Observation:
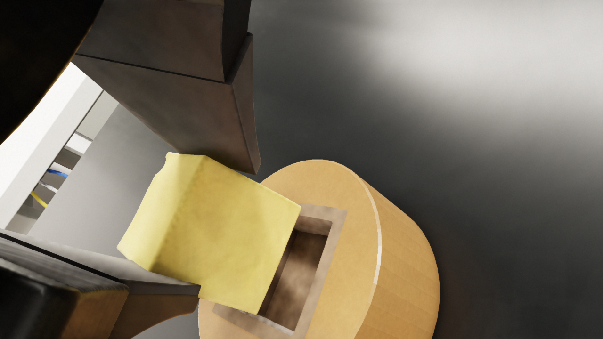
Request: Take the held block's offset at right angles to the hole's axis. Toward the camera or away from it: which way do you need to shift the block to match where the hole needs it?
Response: Toward
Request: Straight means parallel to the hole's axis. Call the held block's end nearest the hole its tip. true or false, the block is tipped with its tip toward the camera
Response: true
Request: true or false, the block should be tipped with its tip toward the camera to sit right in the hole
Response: false
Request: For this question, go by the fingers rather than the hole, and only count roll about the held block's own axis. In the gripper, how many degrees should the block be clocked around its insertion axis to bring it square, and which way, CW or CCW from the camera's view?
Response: 6° CCW
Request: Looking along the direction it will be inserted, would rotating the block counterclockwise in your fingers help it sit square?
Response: Yes
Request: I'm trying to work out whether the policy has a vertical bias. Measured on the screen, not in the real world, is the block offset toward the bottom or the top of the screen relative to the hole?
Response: Top
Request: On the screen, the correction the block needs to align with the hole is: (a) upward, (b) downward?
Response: (b) downward
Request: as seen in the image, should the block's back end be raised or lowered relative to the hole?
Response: it should be raised.
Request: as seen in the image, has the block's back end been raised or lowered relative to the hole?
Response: it's been lowered.
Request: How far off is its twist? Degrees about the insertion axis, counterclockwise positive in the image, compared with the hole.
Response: -5
